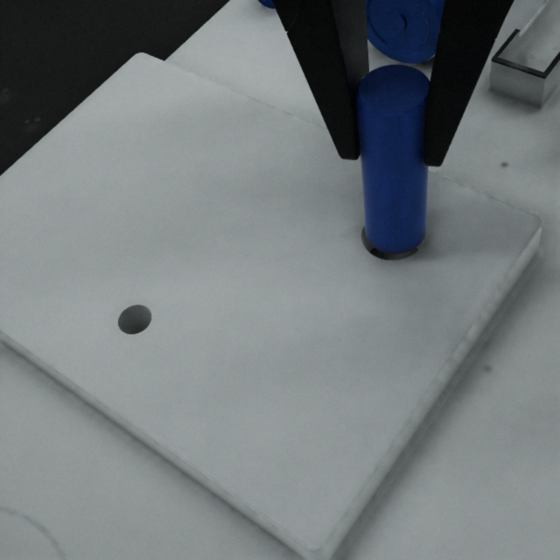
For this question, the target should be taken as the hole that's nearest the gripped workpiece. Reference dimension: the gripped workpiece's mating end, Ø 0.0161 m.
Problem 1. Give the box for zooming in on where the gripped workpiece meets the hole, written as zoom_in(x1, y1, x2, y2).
zoom_in(290, 30, 560, 300)
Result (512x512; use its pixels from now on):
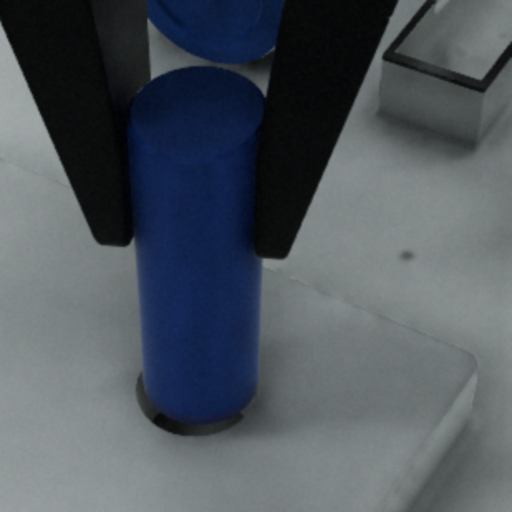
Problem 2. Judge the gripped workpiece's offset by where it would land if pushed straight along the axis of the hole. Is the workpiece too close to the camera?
Yes.
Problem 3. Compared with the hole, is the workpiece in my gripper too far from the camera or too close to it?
It's too close to the camera.
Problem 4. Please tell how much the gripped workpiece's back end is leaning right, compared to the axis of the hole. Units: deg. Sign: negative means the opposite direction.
0.5
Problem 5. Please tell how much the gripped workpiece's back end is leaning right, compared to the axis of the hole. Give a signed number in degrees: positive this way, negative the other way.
0.5
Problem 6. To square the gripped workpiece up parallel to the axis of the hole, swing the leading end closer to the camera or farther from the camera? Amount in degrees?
Closer, 0.1°
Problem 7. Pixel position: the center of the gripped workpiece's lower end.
(200, 381)
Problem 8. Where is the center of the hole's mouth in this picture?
(196, 387)
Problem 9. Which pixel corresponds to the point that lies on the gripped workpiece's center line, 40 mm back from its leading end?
(194, 174)
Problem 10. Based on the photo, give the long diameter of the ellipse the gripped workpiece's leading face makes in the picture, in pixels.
115 px
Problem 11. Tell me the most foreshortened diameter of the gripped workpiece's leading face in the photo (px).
89 px
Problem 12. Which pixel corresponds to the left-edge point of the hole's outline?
(136, 391)
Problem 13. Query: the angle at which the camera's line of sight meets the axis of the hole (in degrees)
37.7°
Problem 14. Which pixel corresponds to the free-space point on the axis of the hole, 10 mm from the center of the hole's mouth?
(193, 343)
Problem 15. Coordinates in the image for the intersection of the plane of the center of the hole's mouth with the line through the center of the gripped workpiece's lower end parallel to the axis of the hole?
(201, 391)
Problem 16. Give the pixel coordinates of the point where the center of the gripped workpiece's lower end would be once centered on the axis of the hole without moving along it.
(195, 377)
